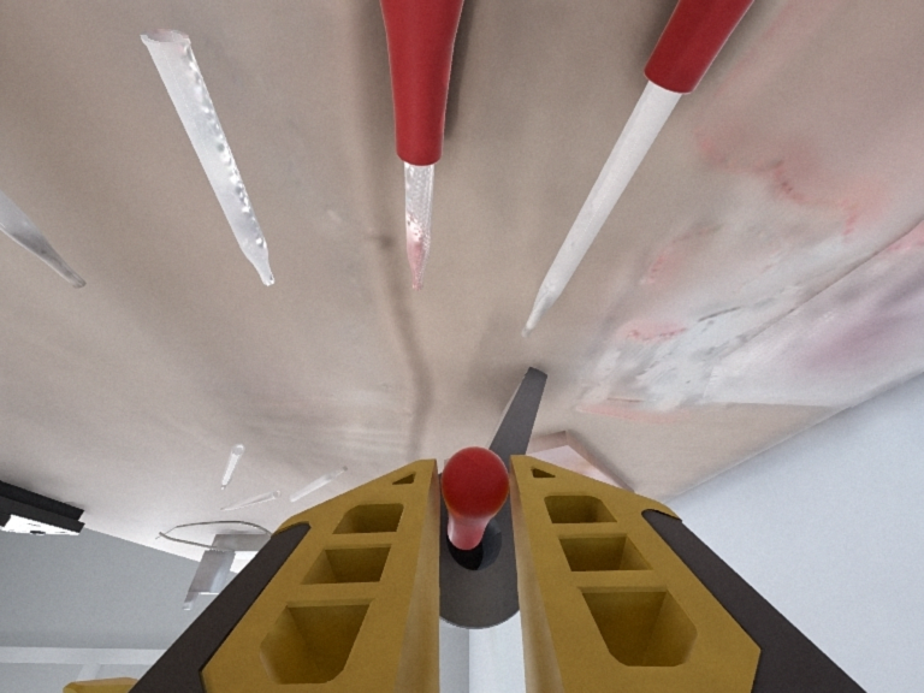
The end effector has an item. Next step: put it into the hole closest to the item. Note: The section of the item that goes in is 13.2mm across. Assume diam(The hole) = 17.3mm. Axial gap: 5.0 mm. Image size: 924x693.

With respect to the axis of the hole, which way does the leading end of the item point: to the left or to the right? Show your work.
Leading end at (465, 530)
30 mm back along its center line: (474, 487)
If it were straight, that would be at (490, 504)
The difference has a component of 15.5 px to the left
At about 4.2 px/mm, that's 15.5 / 4.2 = 3.7 mm
Its rear end leans asin(3.7 / 30) = 7° that way, so its leading end points to the right
Answer: Right
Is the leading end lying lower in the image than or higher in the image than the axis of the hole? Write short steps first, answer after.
Leading end at (465, 530), hole at (474, 537)
Gap along the axis ≈ 5.0 mm
Pushed straight in, it lands at (462, 534)
Its miss has a component of 2.5 px toward the top of the picture
Scale that way ≈ 3.65 px/mm
Offset = 2.5 / 3.65 = 0.7 mm
Answer: Higher
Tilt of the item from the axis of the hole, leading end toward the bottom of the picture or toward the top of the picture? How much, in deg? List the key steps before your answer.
Leading end at (465, 530)
30 mm back along its center line: (474, 487)
If it were straight, that would be at (490, 504)
The difference has a component of 17.0 px toward the top of the picture
At about 4.53 px/mm, that's 17.0 / 4.53 = 3.8 mm
Its rear end leans asin(3.8 / 30) = 7° that way, so its leading end points toward the bottom of the picture
Answer: Down, 7°
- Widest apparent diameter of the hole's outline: 64 px
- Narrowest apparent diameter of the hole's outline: 55 px
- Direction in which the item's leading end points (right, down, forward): [-0.06, 0.71, 0.70]
